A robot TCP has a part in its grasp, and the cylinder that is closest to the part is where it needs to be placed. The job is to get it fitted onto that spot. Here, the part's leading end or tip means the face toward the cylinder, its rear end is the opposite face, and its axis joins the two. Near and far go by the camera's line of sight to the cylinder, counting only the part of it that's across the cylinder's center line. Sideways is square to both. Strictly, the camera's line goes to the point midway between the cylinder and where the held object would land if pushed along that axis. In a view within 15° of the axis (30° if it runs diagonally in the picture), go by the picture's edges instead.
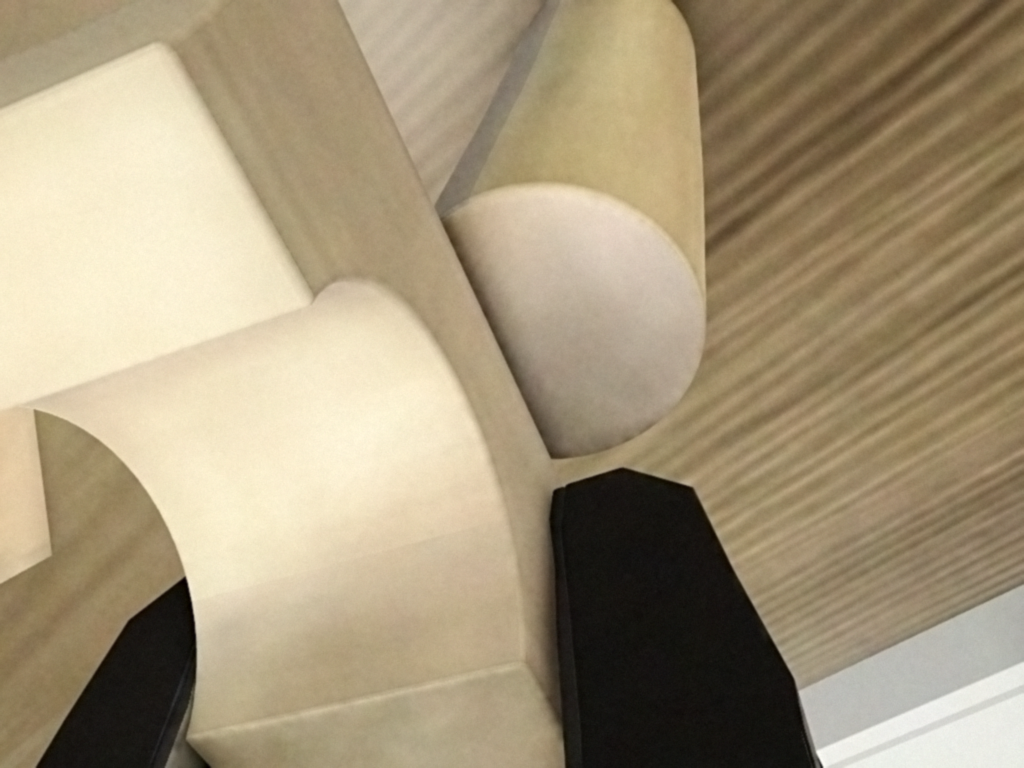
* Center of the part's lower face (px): (326, 333)
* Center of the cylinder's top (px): (544, 338)
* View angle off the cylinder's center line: 31.8°
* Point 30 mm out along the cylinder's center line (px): (495, 569)
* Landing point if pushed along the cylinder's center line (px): (338, 312)
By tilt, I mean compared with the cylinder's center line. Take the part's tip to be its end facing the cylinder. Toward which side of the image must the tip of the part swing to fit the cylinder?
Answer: Right
